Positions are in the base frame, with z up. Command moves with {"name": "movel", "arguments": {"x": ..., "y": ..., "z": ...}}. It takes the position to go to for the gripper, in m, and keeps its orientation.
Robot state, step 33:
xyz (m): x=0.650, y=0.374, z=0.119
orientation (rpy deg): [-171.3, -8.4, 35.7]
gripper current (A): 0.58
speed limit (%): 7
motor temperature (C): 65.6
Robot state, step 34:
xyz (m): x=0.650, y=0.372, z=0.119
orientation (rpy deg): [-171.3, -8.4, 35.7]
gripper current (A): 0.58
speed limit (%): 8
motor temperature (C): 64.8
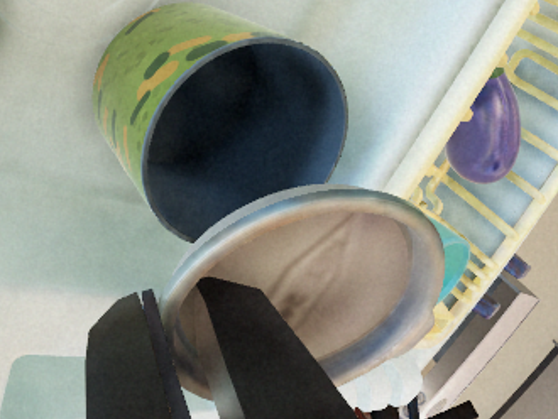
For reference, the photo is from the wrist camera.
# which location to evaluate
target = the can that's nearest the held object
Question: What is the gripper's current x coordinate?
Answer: 0.650
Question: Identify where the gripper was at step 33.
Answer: x=0.650, y=0.374, z=0.119
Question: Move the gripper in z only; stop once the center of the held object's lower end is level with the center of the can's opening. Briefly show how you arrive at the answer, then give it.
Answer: Now at x=0.650, y=0.372, z=0.119
Move by x=0.000, y=0.000, z=-0.040
x: 0.650 + 0.000 = 0.650
y: 0.372 + 0.000 = 0.372
z: 0.119 - 0.040 = 0.079
Answer: {"name": "movel", "arguments": {"x": 0.650, "y": 0.372, "z": 0.079}}
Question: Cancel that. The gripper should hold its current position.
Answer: {"name": "movel", "arguments": {"x": 0.650, "y": 0.372, "z": 0.119}}
